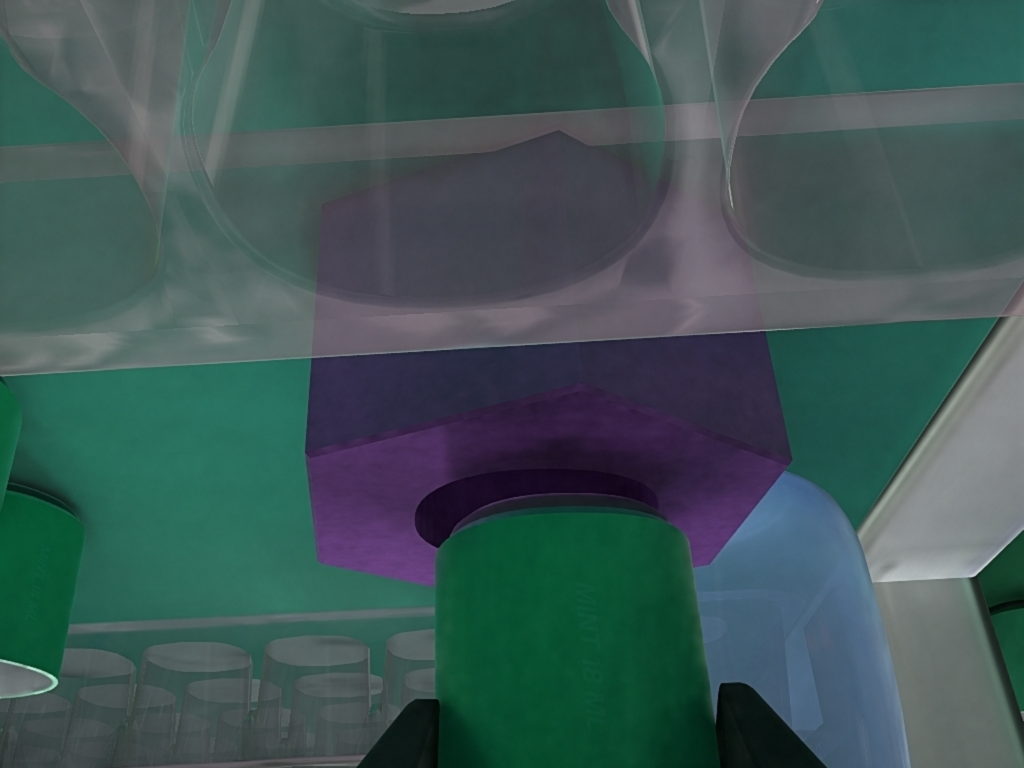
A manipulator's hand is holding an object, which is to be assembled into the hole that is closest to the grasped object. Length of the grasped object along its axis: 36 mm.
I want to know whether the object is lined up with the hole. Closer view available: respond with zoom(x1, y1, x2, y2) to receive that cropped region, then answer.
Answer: zoom(310, 198, 880, 768)
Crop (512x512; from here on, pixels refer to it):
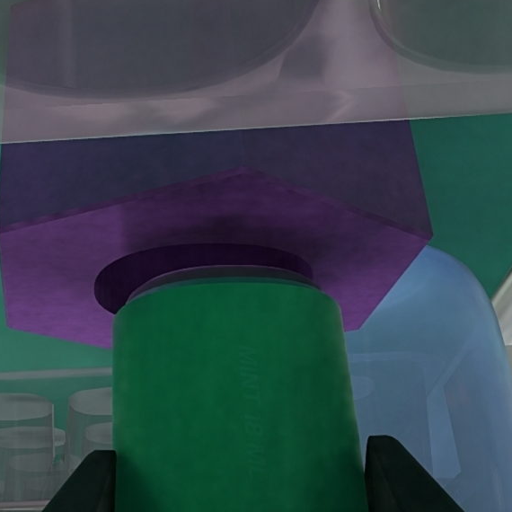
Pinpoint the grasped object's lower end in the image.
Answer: [223, 294]
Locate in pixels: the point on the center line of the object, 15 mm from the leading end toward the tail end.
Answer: [231, 402]
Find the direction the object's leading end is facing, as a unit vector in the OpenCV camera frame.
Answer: [-0.04, -0.86, 0.51]
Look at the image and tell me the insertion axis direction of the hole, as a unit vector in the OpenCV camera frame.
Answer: [-0.04, -0.86, 0.52]
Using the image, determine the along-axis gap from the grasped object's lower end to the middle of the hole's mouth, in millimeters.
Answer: 3.6
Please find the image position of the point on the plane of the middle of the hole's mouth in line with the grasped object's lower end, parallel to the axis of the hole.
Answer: [221, 270]
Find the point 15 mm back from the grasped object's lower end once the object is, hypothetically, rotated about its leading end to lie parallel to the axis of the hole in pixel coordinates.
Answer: [231, 402]
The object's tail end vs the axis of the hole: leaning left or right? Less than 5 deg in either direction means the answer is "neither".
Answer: neither
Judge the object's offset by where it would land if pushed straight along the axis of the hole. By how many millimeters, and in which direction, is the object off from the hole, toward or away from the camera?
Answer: 5.8 mm toward the camera
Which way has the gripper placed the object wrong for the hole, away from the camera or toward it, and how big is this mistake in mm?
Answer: Toward the camera, 5.8 mm.
